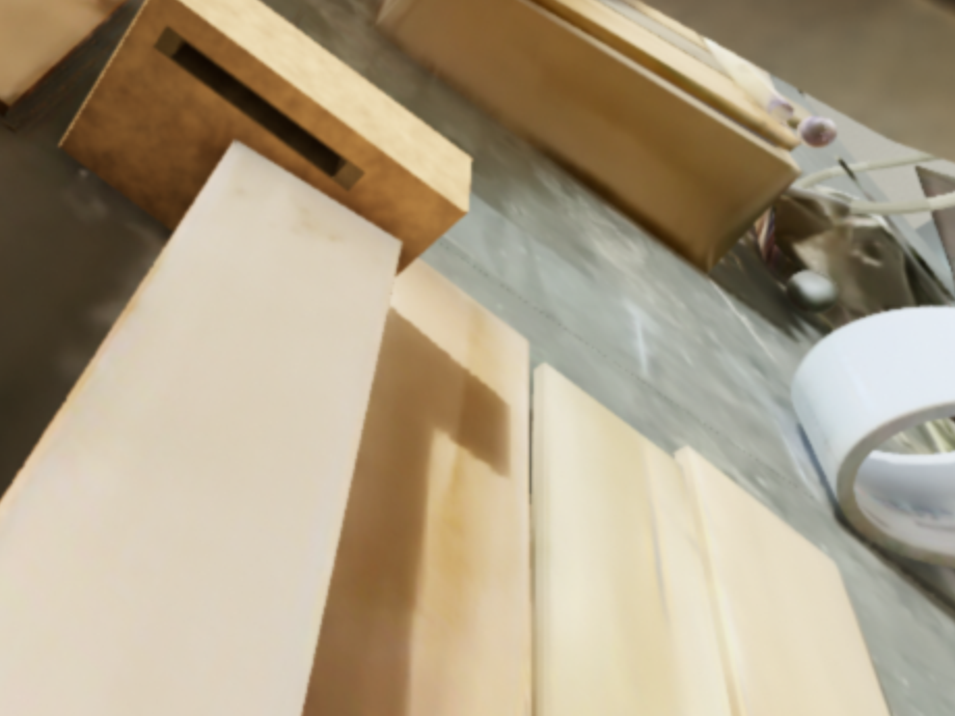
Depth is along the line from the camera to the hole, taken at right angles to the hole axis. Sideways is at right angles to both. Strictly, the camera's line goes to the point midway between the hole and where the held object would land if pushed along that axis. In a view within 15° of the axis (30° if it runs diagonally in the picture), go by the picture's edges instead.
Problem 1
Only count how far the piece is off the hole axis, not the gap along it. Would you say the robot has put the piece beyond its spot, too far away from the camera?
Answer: Yes

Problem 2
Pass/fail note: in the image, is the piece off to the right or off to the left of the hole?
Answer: Off to the right

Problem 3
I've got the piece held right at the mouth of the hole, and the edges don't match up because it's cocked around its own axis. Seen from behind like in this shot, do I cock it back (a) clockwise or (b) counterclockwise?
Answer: a

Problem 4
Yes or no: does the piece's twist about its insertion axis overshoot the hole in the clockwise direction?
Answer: No
